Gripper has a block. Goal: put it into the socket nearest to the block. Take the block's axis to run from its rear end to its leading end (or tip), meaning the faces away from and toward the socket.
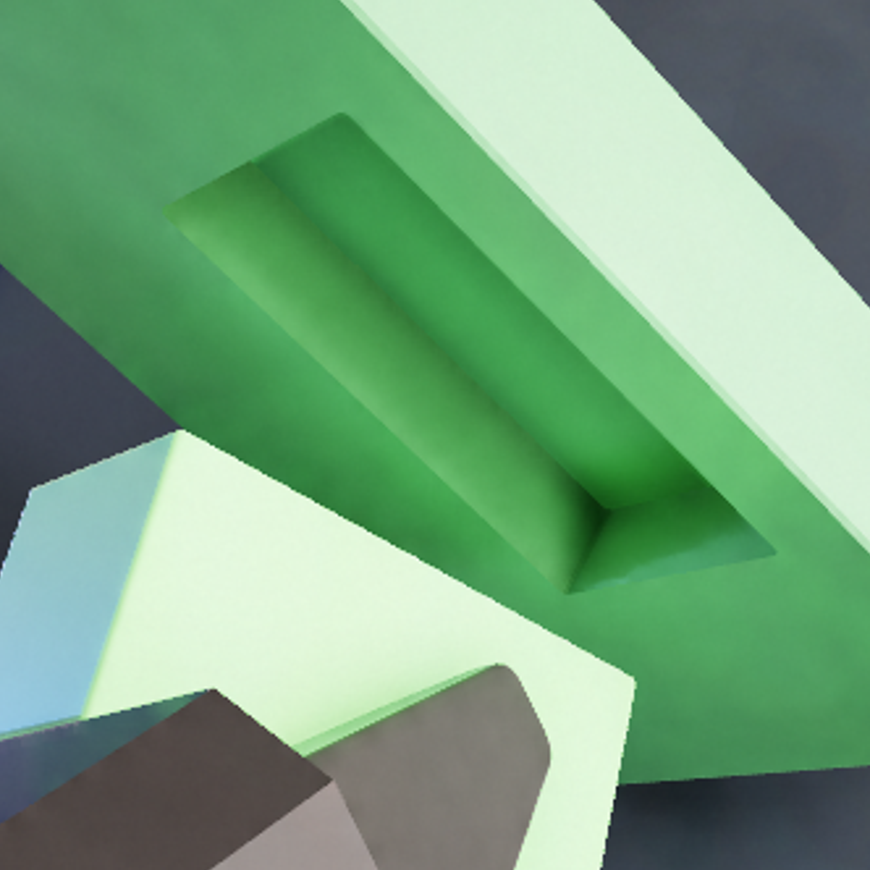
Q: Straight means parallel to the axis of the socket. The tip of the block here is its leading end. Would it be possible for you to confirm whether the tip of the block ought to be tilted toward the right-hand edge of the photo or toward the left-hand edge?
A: It ought to be tilted toward the right-hand edge.
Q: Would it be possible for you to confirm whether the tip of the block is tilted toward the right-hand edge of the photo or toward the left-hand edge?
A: It is tilted toward the left-hand edge.
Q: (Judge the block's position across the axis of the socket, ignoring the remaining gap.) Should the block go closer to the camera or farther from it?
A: Closer
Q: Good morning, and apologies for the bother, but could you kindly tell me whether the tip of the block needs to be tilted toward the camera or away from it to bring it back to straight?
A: Away
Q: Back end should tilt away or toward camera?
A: toward
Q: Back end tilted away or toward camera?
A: away
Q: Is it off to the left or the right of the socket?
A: left
